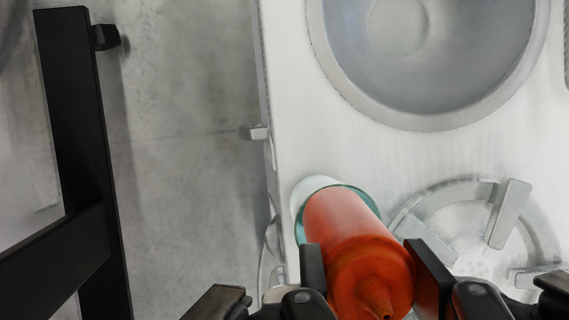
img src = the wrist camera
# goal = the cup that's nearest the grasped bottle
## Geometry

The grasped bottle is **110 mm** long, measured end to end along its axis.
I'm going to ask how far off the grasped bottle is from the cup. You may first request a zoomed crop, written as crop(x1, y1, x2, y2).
crop(240, 100, 460, 320)
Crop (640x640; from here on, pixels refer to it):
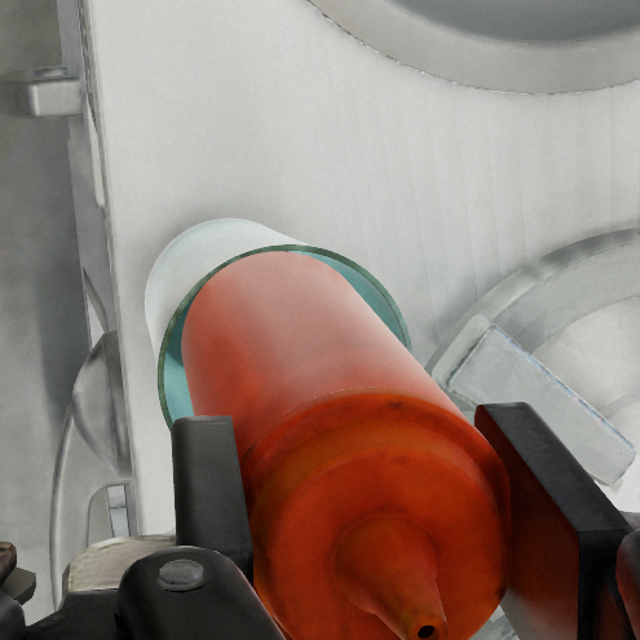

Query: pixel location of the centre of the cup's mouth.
(286, 373)

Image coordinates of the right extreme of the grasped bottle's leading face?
(369, 342)

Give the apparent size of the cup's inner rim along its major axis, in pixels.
248 px

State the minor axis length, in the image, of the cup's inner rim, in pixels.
237 px

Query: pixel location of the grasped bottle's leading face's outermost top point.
(277, 249)

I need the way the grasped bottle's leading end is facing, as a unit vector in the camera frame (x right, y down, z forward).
[-0.03, -0.15, 0.99]

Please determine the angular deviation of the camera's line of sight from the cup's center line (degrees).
18.8 degrees

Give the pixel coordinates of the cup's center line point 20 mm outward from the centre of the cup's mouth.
(311, 404)

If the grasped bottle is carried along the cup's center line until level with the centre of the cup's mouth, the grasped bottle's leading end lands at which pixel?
(274, 341)

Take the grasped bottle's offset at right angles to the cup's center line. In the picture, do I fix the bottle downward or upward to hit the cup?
Fix it downward in the picture.

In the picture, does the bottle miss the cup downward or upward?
It misses upward in the picture.

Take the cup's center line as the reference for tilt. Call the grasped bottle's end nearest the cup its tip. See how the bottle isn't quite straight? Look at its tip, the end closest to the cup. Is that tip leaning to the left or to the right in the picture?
Right

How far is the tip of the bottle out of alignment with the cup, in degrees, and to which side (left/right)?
3.5 degrees, right

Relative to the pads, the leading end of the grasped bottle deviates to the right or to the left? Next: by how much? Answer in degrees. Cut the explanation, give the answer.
Left, 0.9 degrees

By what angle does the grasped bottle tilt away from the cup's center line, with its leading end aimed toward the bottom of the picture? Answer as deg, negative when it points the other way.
-2.2

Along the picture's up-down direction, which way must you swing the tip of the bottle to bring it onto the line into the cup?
Downward

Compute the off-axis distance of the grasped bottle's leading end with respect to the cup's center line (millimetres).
6.5 mm
